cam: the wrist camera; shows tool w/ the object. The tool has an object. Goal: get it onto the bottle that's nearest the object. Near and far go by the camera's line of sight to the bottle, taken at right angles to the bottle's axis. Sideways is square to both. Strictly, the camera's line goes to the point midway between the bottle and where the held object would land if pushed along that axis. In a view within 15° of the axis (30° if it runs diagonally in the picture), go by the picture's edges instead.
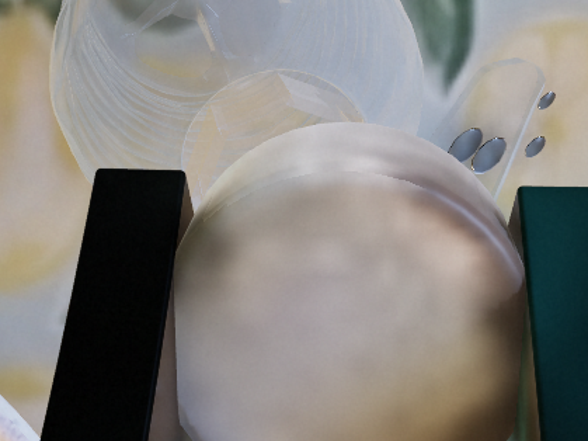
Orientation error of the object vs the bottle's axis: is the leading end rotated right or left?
Right

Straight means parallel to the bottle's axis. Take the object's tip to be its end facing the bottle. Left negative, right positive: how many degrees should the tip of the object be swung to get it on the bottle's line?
-11°

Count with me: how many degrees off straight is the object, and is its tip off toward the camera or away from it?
7 degrees, away from the camera.

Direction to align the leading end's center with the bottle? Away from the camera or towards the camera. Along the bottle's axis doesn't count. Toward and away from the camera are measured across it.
Away

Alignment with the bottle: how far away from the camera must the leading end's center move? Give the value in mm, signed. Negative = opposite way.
2.9

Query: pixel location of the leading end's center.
(349, 278)

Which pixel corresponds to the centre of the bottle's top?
(293, 192)

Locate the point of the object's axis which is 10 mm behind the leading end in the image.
(348, 331)

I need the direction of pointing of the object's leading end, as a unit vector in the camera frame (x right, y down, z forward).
[0.02, -0.30, 0.95]

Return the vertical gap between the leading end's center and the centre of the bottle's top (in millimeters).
30.8

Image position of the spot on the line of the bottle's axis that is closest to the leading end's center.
(349, 312)

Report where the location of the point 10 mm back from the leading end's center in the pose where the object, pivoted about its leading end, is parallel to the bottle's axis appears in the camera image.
(377, 333)
